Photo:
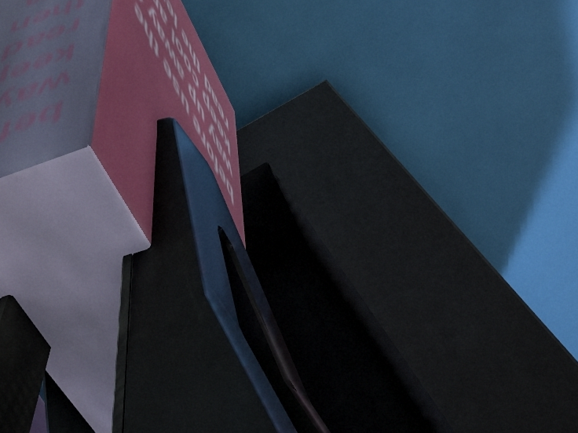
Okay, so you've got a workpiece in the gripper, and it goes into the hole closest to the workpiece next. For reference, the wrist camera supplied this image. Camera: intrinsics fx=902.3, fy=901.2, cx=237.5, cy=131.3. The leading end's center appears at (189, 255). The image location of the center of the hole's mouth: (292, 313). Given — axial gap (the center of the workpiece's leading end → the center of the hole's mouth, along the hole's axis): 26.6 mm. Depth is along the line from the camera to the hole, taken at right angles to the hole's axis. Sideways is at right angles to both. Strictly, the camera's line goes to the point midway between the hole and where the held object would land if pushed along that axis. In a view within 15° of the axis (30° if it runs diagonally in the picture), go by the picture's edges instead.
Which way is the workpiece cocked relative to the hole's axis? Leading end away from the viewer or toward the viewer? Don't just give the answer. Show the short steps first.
If it were straight, the workpiece would be seen about 44° from end-on
It's seen about 51° from end-on
Its tail end leans 51 - 44 = 7° away from the viewer, so its leading end points toward the viewer
Answer: Toward
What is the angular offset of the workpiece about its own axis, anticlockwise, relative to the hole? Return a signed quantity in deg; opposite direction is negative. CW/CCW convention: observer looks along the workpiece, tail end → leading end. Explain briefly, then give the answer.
Across its leading end, its midline runs from (134, 274) to (245, 237)
Matched to the hole, that would run from (135, 286) to (242, 226)
So it's rolled about 17° clockwise
Answer: -17
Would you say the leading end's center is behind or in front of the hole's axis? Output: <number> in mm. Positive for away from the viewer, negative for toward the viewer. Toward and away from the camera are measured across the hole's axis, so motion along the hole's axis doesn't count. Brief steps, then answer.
Leading end at (189, 255), hole at (292, 313)
Gap along the axis ≈ 26.6 mm
Pushed straight in, it lands at (244, 344)
Its miss has a component of 2.2 px toward the viewer
Scale that way ≈ 4.57 px/mm
Offset = 2.2 / 4.57 = 0.5 mm
Answer: -0.5
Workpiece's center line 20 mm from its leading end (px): (134, 162)
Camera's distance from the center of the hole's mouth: 16.4 cm
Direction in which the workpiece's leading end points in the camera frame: [0.37, 0.75, 0.55]
